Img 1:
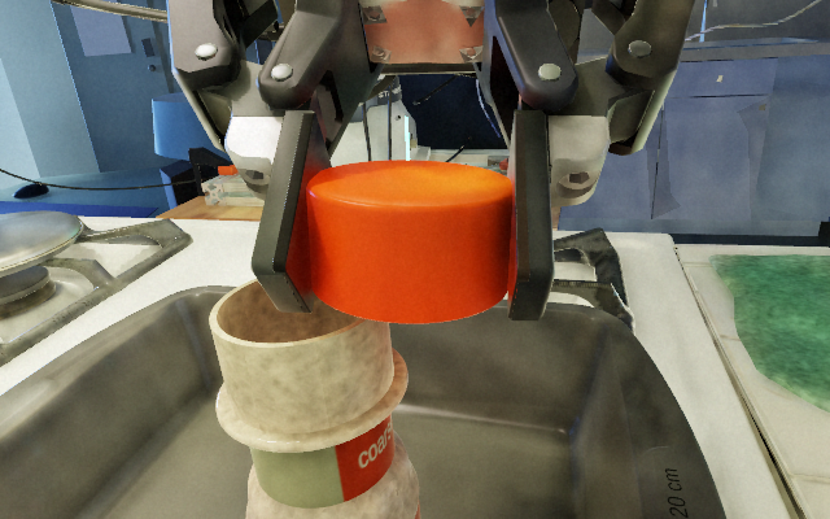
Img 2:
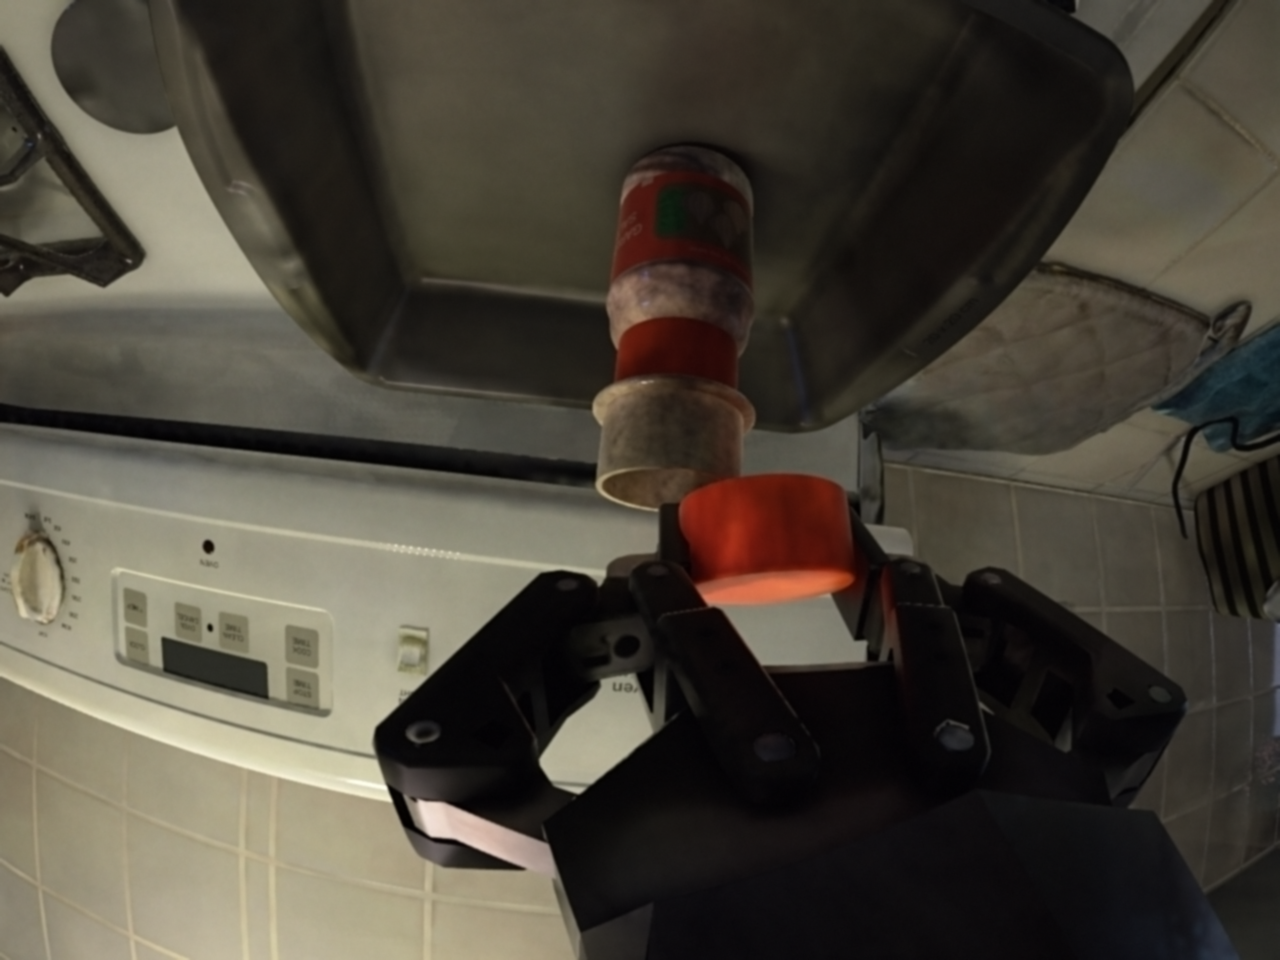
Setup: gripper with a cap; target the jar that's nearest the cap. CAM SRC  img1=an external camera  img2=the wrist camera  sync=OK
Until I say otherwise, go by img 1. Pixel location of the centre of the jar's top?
(299, 299)
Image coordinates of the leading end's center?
(409, 279)
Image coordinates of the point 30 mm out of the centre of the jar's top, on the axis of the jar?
(277, 166)
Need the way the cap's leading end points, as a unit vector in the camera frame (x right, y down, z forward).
[-0.02, 0.93, 0.36]
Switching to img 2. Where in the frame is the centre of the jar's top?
(668, 493)
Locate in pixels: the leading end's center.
(763, 504)
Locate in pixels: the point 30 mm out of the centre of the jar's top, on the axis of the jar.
(661, 606)
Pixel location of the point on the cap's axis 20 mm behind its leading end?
(768, 580)
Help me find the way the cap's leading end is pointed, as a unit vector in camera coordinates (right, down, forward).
[-0.01, -0.93, 0.36]
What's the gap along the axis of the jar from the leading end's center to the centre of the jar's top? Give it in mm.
2.6 mm
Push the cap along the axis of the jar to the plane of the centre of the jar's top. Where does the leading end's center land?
(763, 494)
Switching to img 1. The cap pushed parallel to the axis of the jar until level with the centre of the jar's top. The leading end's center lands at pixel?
(410, 289)
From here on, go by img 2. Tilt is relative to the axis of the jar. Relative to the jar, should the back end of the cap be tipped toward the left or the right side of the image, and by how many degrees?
Toward the left side, 5 degrees
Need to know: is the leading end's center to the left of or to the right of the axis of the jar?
right
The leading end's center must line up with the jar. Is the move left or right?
left
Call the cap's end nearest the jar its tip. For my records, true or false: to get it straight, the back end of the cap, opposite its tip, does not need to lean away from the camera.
False
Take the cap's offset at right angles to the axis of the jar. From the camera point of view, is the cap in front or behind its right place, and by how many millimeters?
In front, 1.7 mm
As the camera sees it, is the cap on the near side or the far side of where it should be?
the near side
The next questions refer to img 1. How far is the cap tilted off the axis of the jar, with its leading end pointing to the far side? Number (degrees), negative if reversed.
-1
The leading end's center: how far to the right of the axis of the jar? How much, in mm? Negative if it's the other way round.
24.8
